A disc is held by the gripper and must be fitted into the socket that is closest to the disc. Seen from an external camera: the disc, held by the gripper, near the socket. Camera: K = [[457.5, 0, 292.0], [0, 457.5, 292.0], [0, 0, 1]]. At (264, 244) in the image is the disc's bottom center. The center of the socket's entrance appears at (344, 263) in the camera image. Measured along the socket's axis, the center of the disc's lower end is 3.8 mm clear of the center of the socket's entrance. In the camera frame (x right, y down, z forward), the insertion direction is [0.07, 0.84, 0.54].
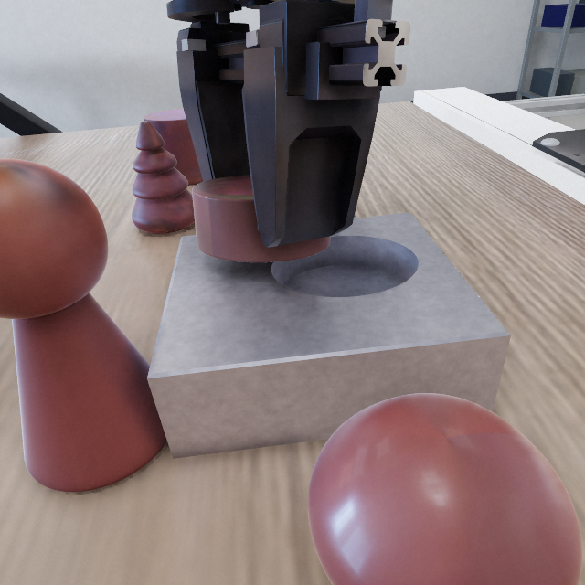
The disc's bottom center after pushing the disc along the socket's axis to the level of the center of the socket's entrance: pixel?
(265, 254)
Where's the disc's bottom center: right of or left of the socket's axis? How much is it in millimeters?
Left, 23.7 mm
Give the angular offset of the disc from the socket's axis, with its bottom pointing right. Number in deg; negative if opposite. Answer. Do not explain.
-3
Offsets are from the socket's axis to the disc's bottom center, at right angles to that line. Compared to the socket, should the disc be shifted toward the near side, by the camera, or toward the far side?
Toward the near side, 8.3 mm.
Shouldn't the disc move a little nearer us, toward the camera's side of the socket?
Yes
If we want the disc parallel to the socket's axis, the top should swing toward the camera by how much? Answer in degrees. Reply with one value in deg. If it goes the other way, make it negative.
+7
